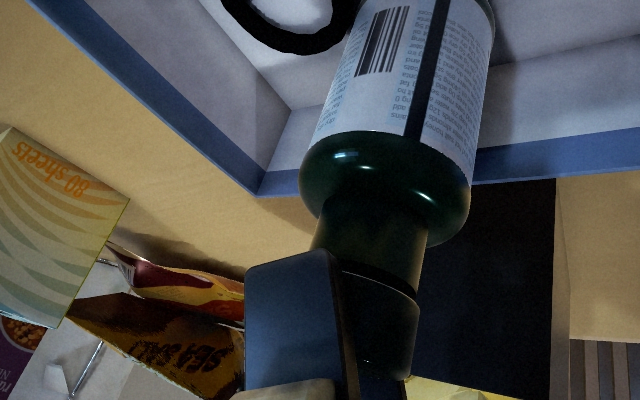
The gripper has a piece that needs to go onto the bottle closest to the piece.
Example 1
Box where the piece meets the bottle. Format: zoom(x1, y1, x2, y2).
zoom(210, 160, 430, 380)
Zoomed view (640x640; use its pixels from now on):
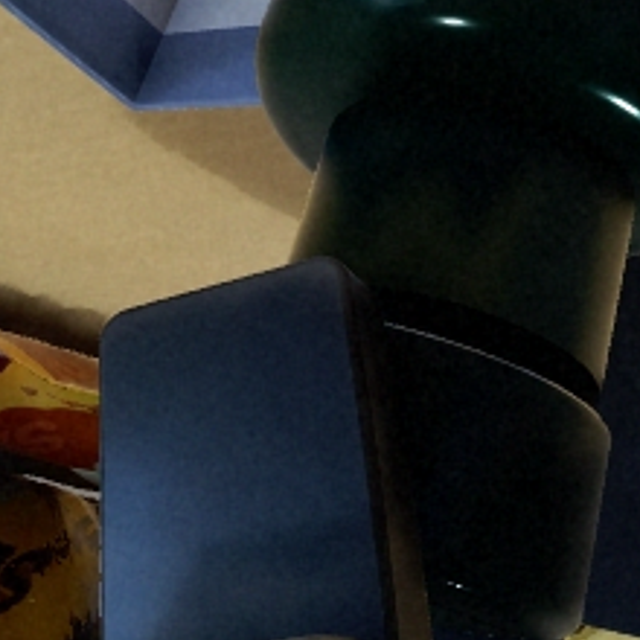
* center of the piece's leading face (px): (393, 382)
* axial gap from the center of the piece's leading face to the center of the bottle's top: 3 mm
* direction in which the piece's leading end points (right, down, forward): [0.27, -0.88, 0.40]
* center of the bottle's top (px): (431, 358)
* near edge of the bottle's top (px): (448, 300)
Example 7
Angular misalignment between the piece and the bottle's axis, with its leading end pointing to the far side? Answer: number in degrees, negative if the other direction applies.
-4
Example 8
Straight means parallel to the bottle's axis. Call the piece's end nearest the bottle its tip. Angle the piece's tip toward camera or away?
away
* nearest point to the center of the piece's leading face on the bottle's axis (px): (423, 391)
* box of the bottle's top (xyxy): [271, 283, 600, 422]
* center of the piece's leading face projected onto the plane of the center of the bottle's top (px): (402, 349)
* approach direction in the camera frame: [0.28, -0.85, 0.46]
